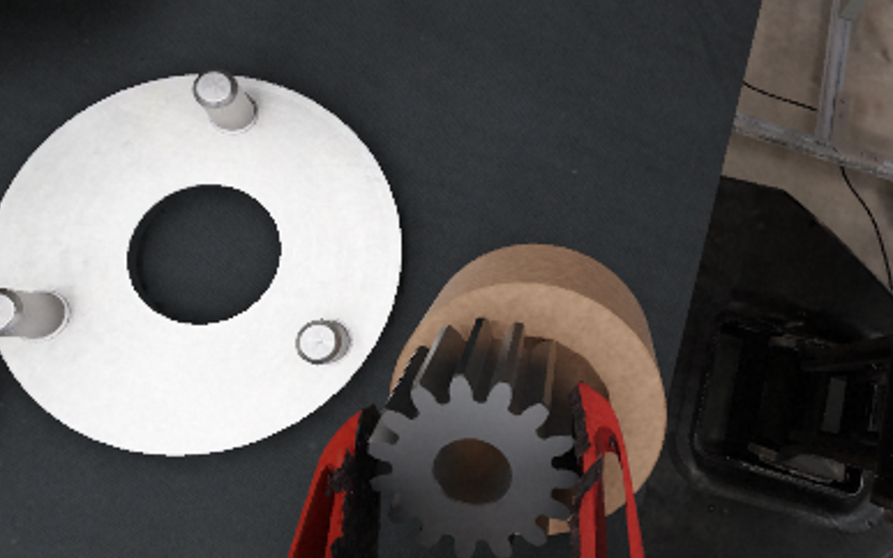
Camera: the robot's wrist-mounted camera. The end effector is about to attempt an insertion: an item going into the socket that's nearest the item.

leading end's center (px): [491, 399]
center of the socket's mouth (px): [525, 416]
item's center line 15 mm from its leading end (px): [481, 439]
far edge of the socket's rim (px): [508, 490]
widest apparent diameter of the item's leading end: 182 px
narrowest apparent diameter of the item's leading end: 158 px
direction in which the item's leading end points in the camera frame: [0.08, -0.27, 0.96]
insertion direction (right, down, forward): [0.07, -0.21, 0.97]
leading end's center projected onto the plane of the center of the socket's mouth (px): [498, 376]
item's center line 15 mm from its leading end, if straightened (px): [481, 436]
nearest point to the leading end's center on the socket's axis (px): [520, 442]
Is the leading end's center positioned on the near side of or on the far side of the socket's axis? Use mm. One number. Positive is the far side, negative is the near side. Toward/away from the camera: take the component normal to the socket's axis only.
-9.0
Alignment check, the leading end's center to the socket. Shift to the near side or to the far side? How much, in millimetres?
9.0 mm to the far side
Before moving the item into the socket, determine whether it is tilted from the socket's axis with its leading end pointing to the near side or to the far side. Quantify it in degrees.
3 degrees to the near side
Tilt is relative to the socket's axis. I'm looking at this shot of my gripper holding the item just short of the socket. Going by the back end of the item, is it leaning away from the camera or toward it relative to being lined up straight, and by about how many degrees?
Away from the camera, 3°
